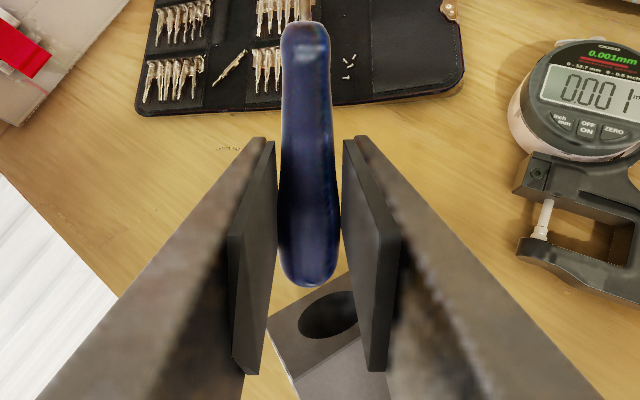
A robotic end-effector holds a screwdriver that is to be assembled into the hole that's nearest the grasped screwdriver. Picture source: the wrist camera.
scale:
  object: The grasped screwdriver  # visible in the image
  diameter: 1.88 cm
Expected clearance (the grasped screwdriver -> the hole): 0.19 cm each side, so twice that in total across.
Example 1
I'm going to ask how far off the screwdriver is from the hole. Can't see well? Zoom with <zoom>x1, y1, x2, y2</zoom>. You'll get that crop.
<zoom>130, 60, 470, 400</zoom>
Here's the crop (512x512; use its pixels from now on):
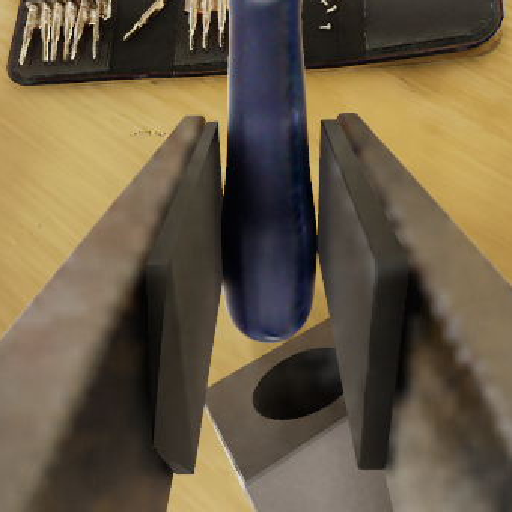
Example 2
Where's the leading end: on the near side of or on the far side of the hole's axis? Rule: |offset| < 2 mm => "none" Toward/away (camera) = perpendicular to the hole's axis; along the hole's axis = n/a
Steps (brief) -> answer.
Leading end at (270, 333), hole at (303, 380)
Gap along the axis ≈ 12.0 mm
Pushed straight in, it lands at (290, 382)
Its miss has a component of 3.8 px to the far side
Scale that way ≈ 2.63 px/mm
Offset = 3.8 / 2.63 = 1.4 mm
=> none
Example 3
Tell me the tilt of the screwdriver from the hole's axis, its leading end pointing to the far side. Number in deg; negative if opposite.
6
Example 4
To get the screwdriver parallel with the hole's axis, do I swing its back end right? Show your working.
Leading end at (270, 333)
50 mm back along its center line: (261, 78)
If it were straight, that would be at (172, 96)
The difference has a component of 87.8 px right
At about 5.6 px/mm, that's 87.8 / 5.6 = 15.7 mm
Its back end leans asin(15.7 / 50) = 18° that way, so its leading end points left
=> no
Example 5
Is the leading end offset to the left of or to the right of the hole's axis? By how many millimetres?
left, 2.6 mm
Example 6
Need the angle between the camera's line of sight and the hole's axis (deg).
59°
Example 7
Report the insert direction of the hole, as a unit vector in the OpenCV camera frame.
[0.35, 0.91, 0.22]
